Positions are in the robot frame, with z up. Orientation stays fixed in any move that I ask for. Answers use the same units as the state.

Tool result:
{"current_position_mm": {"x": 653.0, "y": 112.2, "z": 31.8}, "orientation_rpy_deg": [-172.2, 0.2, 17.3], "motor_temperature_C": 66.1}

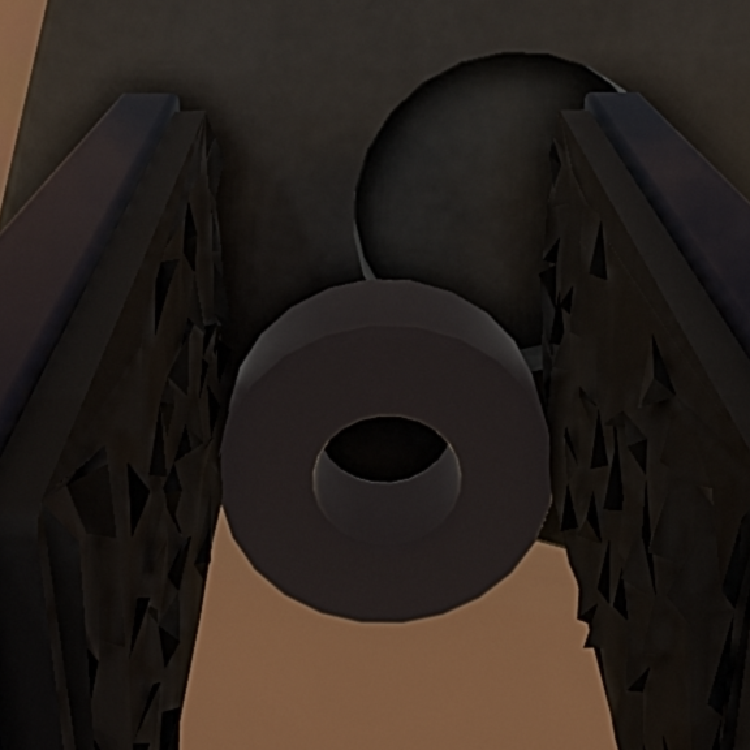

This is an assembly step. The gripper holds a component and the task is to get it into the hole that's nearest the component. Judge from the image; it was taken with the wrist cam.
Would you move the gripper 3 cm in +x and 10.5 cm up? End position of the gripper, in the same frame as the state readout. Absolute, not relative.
{"x": 683.0, "y": 112.2, "z": 136.8}
